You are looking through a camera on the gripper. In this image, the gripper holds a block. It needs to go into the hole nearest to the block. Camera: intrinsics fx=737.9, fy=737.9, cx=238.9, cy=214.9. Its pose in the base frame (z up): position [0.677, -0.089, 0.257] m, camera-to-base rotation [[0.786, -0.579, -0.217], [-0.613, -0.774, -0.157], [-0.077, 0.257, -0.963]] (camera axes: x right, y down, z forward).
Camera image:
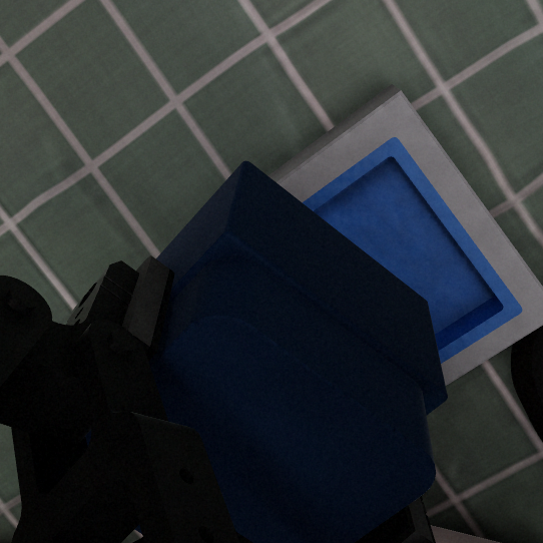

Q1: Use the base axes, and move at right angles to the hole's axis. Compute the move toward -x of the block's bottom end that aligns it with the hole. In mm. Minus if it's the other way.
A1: -19.8
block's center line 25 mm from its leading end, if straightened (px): (258, 347)
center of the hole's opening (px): (367, 288)
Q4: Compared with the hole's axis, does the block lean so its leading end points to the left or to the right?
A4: right
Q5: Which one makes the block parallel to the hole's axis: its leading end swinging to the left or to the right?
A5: left
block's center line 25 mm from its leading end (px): (255, 365)
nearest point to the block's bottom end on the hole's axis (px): (382, 344)
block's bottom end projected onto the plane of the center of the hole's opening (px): (269, 258)
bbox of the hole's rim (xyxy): [232, 154, 505, 410]
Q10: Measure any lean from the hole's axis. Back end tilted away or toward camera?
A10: away
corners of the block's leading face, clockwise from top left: (245, 157), (430, 302), (277, 431), (106, 313)
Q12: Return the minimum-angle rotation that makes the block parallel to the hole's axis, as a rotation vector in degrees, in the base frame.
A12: [-9, 9, 0]
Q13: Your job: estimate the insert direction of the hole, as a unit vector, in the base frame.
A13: [0.00, 0.00, -1.00]
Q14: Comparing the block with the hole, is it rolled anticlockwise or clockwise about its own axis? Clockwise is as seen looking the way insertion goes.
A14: anticlockwise
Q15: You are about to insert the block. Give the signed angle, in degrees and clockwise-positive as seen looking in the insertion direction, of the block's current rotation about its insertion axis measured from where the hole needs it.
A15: -12°
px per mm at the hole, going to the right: 3.0
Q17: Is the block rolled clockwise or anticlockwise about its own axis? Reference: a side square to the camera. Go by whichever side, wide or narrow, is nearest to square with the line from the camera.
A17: clockwise
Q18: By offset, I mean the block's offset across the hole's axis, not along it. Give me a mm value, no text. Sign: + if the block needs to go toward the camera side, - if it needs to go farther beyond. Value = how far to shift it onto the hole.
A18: -13.0
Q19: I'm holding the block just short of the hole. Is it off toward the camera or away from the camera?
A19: It's off toward the camera.
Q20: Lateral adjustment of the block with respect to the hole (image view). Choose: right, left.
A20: Right
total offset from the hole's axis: 34.2 mm
